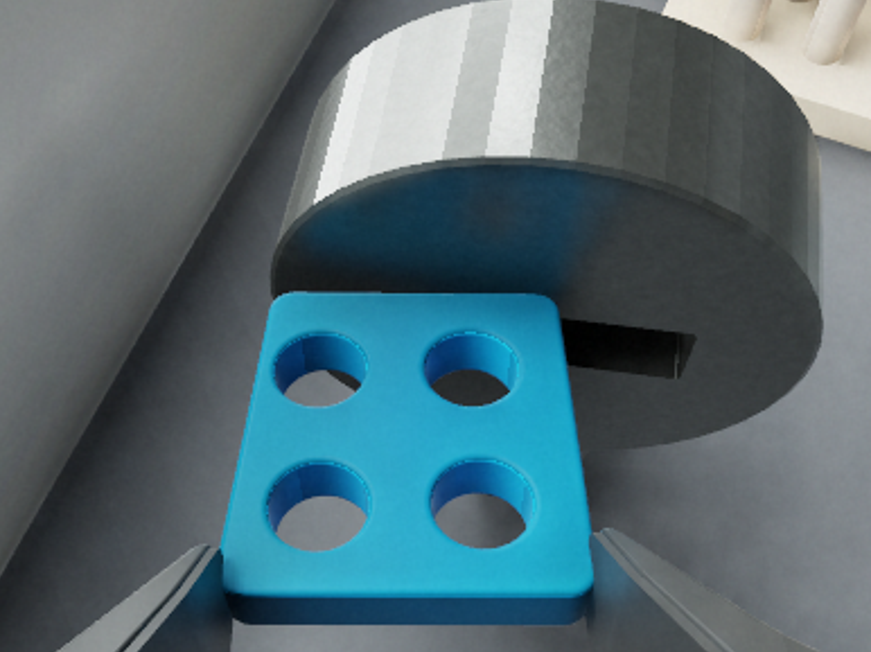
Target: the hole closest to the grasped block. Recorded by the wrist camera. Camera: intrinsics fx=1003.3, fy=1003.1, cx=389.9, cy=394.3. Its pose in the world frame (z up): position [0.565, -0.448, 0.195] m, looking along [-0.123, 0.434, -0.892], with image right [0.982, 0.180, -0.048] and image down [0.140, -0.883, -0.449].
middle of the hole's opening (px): x=531, y=338
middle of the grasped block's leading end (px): x=411, y=310
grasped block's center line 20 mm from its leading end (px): x=411, y=429
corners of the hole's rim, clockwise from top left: x=377, y=296, x=698, y=334, x=679, y=379, x=384, y=342
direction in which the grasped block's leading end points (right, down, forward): [0.02, -0.81, 0.59]
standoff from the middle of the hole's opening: 3 mm
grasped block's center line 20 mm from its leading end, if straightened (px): x=385, y=440
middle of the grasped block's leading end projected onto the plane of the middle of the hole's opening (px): x=415, y=292
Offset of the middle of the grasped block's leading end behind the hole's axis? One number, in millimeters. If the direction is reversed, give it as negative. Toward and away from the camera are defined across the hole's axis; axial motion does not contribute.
-7
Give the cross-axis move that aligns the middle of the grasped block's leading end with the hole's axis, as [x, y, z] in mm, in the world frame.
[17.0, 0.0, -8.4]
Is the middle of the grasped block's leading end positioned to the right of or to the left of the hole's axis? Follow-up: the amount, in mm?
17 mm left
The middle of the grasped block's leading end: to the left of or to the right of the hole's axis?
left
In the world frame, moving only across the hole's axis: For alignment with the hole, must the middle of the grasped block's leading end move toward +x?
yes
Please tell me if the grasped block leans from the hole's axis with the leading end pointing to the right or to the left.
left
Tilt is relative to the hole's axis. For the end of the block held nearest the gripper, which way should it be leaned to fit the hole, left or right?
left
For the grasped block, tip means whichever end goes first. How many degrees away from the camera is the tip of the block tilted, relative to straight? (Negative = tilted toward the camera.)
10°
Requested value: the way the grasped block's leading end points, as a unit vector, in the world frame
[-0.17, 0.97, -0.17]
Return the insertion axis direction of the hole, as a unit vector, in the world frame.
[0.00, 1.00, 0.00]
